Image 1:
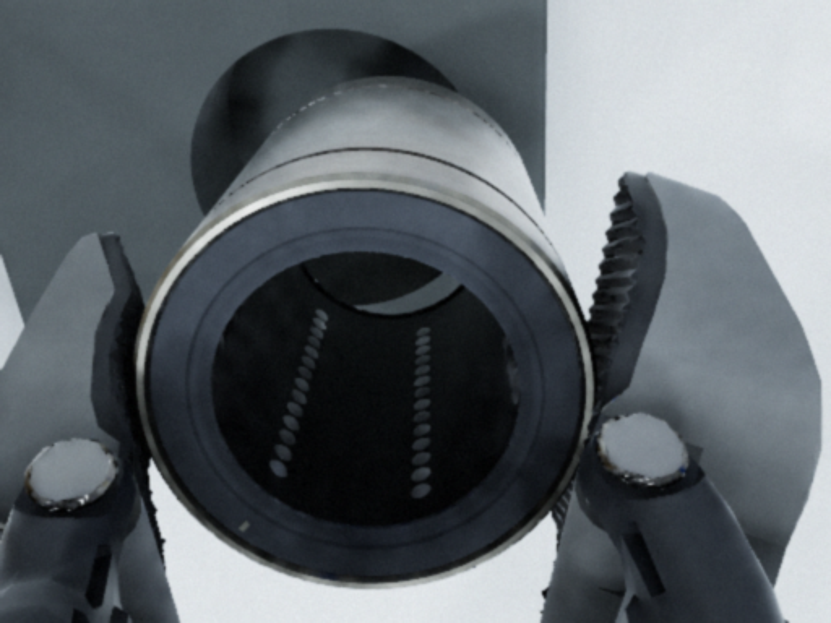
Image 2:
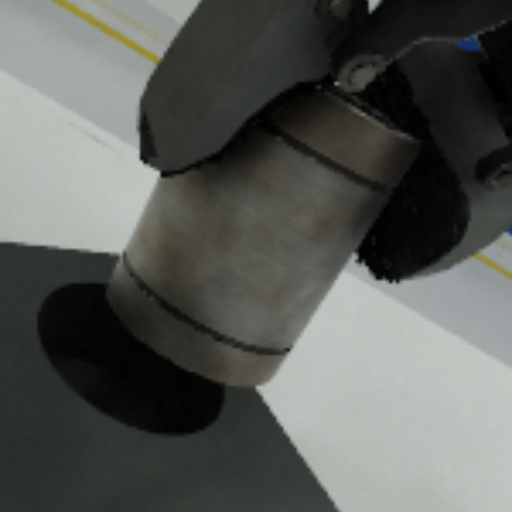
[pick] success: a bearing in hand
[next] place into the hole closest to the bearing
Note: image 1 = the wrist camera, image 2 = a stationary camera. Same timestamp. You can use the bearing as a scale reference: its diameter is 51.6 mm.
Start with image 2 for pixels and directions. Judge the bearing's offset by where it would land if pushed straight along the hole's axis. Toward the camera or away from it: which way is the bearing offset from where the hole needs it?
Away
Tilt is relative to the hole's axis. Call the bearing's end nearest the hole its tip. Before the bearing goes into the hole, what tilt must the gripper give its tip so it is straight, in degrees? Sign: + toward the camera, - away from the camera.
-8°
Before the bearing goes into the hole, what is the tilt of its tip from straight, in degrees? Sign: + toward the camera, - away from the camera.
+8°
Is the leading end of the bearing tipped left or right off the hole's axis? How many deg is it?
Right, 6°
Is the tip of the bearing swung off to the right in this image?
Yes.
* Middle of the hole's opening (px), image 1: (338, 178)
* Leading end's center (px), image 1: (389, 222)
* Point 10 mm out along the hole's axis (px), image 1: (331, 201)
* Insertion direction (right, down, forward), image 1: [0.06, -0.53, 0.85]
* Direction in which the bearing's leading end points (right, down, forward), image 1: [0.01, -0.37, 0.93]
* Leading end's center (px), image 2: (193, 328)
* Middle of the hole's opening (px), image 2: (136, 354)
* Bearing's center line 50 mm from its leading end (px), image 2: (285, 162)
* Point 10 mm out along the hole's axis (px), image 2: (153, 329)
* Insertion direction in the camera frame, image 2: [-0.53, 0.63, 0.56]
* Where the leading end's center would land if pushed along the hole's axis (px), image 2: (170, 361)
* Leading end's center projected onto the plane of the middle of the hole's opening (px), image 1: (395, 190)
